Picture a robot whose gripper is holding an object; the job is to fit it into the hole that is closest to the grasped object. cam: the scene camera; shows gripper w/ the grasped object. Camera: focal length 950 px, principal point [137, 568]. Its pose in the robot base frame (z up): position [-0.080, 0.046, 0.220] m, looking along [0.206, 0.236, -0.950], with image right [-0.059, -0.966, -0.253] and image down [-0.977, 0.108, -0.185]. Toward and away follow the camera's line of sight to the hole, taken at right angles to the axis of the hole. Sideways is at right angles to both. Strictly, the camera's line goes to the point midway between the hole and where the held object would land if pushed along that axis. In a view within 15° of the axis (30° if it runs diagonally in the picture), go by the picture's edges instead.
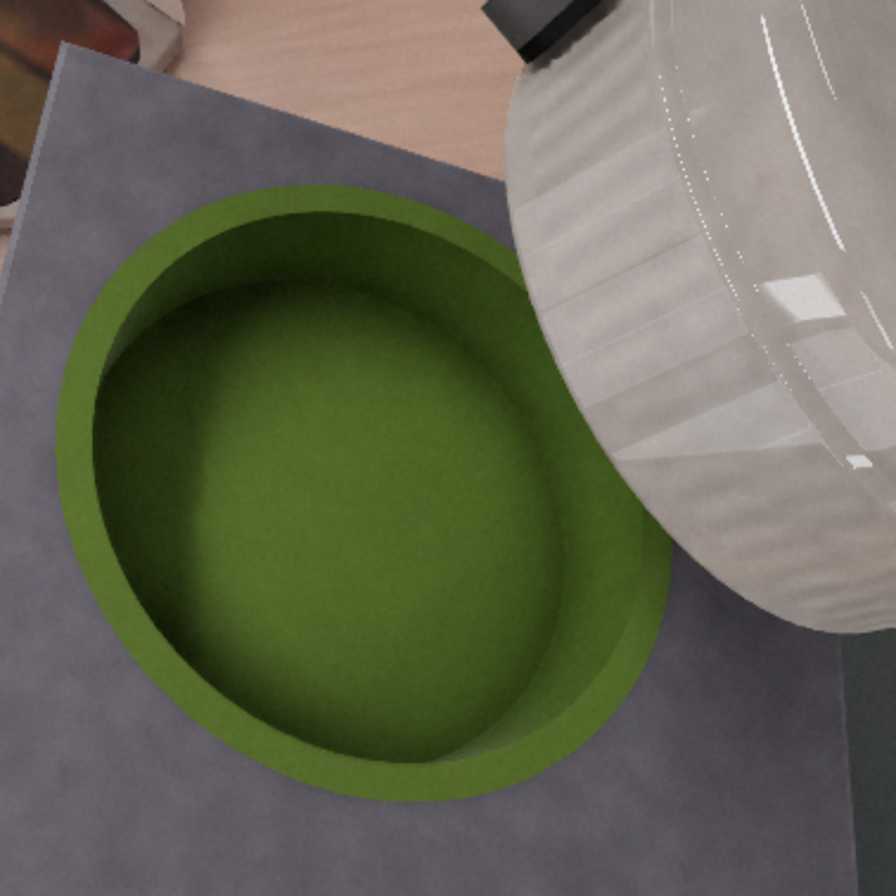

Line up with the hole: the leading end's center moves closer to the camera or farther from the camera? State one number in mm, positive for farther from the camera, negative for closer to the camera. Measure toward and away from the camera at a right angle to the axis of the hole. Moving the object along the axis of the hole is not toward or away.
-25.8
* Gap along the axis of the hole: 30.5 mm
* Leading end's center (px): [747, 305]

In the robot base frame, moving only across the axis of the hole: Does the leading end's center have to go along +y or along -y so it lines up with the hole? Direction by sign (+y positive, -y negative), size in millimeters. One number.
24.1

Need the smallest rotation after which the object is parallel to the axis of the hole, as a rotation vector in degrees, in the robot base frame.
[-15, 0, 1]
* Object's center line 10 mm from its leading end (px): [852, 253]

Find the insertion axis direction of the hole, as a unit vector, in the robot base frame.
[-0.07, 0.45, -0.89]

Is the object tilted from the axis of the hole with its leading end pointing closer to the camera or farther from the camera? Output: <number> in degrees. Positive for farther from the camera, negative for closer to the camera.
-12
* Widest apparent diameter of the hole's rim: 595 px
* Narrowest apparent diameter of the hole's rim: 501 px
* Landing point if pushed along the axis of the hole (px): [563, 429]
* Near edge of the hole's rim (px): [156, 627]

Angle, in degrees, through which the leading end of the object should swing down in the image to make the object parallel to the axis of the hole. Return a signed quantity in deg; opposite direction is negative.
9

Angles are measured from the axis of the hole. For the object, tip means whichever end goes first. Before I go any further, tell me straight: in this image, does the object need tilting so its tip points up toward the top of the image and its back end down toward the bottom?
No

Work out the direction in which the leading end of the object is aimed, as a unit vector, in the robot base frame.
[-0.05, 0.66, -0.74]
